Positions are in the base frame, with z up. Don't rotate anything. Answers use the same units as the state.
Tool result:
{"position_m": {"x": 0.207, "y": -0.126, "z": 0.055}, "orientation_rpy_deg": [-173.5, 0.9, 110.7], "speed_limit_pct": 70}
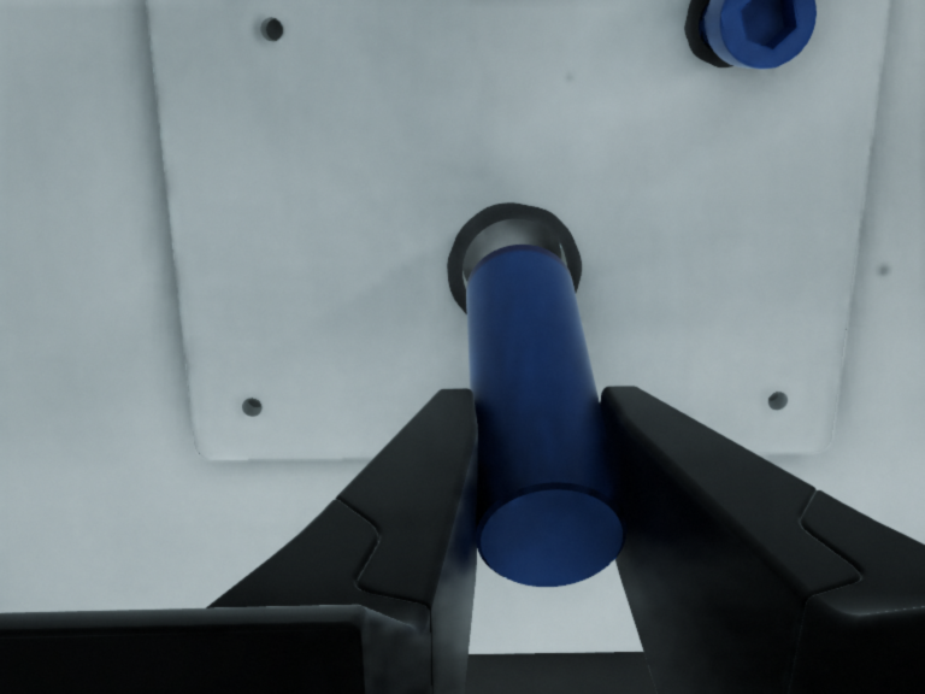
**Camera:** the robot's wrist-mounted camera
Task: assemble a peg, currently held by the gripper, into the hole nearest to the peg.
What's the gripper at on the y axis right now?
-0.126 m
